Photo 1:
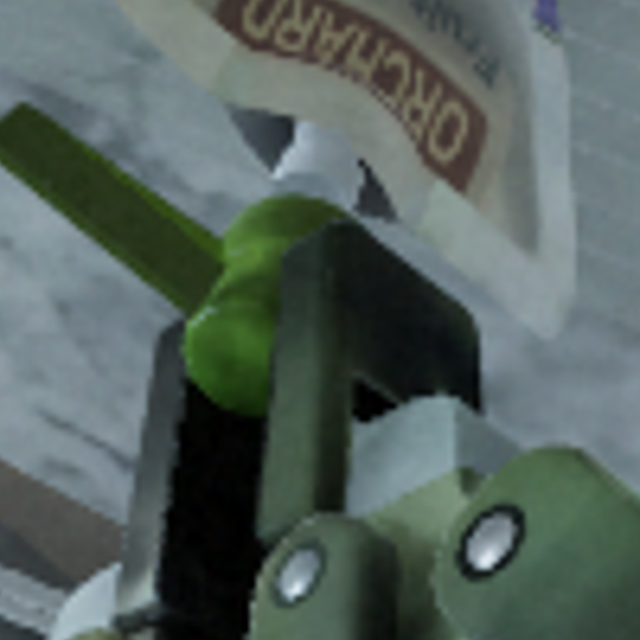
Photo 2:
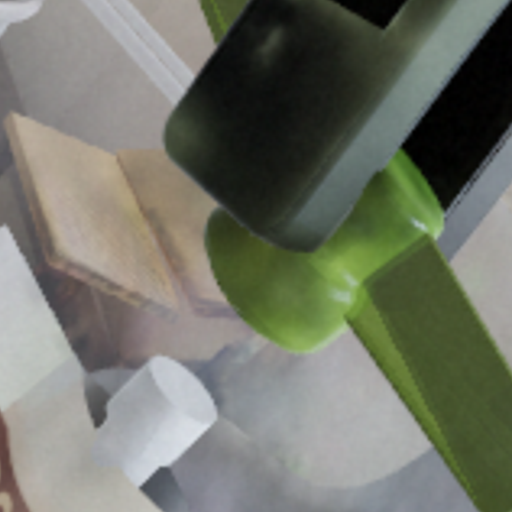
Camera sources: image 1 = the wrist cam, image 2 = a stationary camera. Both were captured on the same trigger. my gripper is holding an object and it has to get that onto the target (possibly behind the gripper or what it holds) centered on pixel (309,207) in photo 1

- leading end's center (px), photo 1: (310, 262)
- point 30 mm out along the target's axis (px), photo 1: (252, 374)
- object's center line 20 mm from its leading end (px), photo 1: (248, 361)
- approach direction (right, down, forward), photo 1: [0.22, -0.40, 0.89]
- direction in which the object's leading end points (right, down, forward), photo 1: [0.33, -0.29, 0.90]
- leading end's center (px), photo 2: (250, 291)
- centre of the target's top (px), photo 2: (184, 389)
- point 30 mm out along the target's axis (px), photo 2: (378, 198)
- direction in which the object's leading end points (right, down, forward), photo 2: [-0.74, 0.55, 0.39]
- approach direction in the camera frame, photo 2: [-0.68, 0.67, 0.31]
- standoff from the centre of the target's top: 14.3 mm
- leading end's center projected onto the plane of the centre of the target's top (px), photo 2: (160, 381)
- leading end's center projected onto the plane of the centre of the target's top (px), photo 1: (333, 189)

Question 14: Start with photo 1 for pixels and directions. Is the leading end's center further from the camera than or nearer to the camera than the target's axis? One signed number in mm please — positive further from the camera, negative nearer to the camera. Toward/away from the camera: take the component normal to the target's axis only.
-3.4

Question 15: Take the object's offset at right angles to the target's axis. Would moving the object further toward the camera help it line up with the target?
No

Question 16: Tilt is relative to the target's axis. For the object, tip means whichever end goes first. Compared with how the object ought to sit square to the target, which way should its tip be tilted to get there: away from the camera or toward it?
Toward it

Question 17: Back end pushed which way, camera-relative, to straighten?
Away from the camera.

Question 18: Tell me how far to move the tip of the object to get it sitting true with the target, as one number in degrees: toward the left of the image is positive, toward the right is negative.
8°

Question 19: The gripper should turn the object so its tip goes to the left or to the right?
So the tip goes to the left.

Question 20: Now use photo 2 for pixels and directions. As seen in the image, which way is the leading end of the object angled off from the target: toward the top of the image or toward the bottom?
top

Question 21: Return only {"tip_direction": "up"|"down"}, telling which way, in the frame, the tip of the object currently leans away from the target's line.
{"tip_direction": "up"}
